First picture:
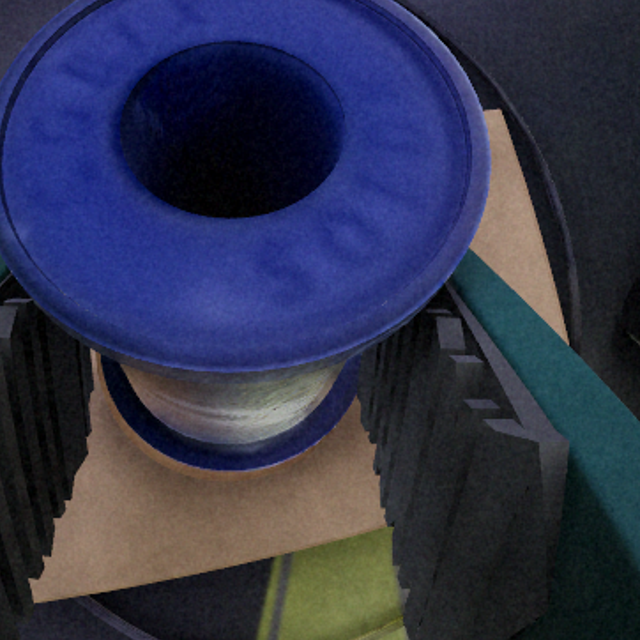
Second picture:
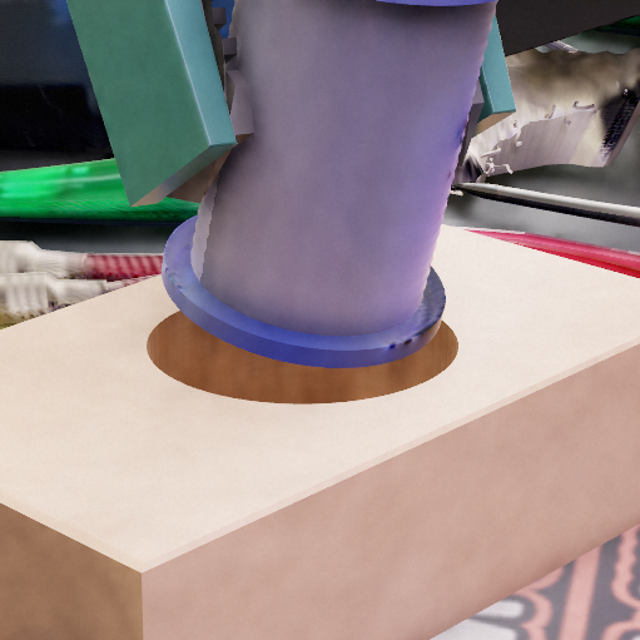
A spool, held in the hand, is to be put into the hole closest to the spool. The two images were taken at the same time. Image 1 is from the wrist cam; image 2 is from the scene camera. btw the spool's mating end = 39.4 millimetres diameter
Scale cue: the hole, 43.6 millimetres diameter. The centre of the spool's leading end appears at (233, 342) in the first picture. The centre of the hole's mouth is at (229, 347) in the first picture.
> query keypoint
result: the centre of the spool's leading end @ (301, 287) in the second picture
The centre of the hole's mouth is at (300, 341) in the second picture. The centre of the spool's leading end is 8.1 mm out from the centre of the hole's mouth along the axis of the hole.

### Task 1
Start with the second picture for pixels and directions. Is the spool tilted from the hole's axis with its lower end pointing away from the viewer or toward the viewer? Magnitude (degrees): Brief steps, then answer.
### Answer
If it were straight, the spool would be seen about 70° from end-on
It's seen about 60° from end-on
Its rear end leans 70 - 60 = 10° toward the viewer, so its lower end points away from the viewer
Answer: away, 10°
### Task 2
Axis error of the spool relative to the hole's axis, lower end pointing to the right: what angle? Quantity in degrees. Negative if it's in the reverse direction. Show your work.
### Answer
Lower end at (301, 287)
30 mm back along its center line: (345, 89)
If it were straight, that would be at (303, 73)
The difference has a component of 41.9 px to the right
At about 7.71 px/mm, that's 41.9 / 7.71 = 5.4 mm
Its rear end leans asin(5.4 / 30) = 10° that way, so its lower end points to the left
Answer: -10
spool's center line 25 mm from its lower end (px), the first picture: (232, 268)
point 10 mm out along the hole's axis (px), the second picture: (301, 274)
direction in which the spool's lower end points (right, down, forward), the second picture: [-0.13, 0.79, 0.59]
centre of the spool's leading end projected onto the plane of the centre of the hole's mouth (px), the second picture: (300, 341)
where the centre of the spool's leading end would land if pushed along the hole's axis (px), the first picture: (230, 346)
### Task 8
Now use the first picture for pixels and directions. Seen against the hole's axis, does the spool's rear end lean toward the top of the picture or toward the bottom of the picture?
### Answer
up
